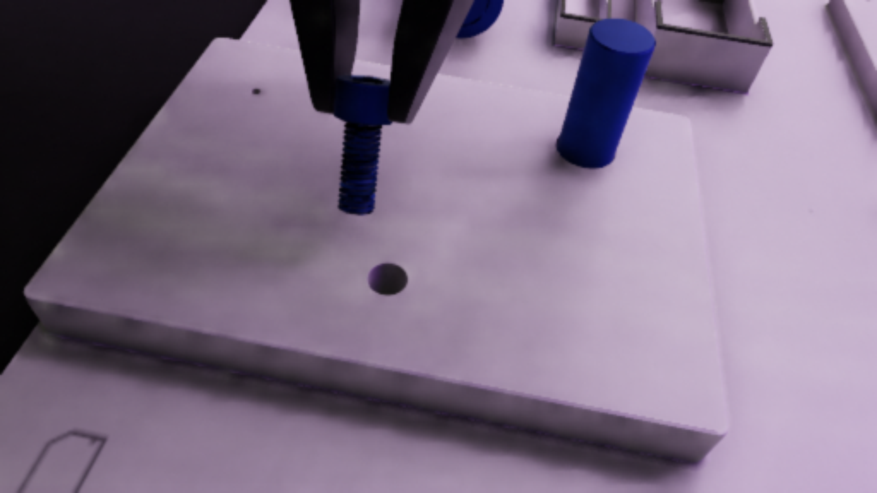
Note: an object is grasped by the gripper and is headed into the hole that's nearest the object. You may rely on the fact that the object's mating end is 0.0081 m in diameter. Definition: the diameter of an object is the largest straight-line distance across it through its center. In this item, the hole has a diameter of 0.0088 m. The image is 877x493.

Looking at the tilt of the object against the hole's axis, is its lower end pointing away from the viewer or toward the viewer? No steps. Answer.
Toward
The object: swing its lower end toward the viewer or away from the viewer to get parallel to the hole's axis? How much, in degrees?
Away, 27°
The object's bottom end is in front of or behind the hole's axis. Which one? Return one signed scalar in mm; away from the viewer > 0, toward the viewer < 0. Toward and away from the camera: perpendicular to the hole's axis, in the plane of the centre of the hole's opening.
10.0
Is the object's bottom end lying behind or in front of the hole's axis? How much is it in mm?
Behind, 10.0 mm
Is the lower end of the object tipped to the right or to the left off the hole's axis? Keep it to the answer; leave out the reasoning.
Left
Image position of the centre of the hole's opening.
[387, 278]
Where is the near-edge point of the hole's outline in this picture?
[387, 294]
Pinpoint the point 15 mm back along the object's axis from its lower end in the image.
[361, 143]
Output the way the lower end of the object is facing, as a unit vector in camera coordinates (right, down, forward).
[-0.13, 0.92, 0.37]
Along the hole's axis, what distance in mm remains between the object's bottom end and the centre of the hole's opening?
12.3 mm
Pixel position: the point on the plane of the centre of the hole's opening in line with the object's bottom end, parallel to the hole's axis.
[357, 245]
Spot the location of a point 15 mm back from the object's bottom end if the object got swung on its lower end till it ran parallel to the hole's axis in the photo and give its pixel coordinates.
[354, 158]
